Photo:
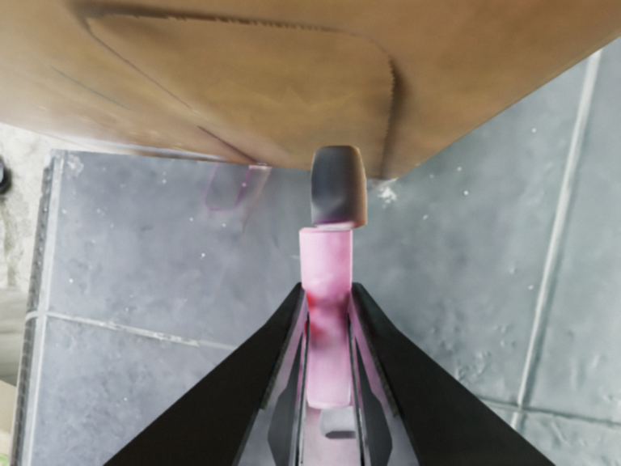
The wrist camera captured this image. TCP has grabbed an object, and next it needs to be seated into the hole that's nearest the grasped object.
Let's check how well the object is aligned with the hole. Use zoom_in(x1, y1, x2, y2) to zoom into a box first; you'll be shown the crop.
zoom_in(210, 256, 420, 466)
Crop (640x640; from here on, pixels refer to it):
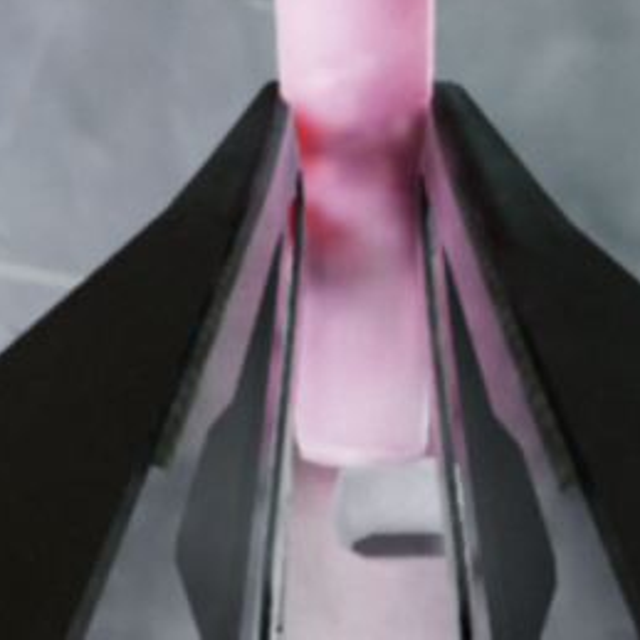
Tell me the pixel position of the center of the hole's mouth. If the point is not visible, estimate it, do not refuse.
(402, 505)
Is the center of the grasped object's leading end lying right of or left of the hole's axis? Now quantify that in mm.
Left, 5.0 mm
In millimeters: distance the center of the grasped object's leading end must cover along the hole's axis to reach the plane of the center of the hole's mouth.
5.4 mm
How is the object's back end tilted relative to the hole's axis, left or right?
Right
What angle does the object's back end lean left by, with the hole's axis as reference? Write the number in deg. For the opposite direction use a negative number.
-5
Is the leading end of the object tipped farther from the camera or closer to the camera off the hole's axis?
Closer
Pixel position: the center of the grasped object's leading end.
(361, 435)
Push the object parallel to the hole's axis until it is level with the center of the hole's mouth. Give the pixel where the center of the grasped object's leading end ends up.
(364, 451)
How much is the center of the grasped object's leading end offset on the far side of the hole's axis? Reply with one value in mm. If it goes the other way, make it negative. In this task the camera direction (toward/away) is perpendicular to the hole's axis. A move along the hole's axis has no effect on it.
7.9
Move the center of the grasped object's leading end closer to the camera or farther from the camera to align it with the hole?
Closer
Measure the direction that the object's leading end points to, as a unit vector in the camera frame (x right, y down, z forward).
[0.04, 0.96, 0.29]
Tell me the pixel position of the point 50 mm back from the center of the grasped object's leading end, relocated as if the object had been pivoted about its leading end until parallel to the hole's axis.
(331, 231)
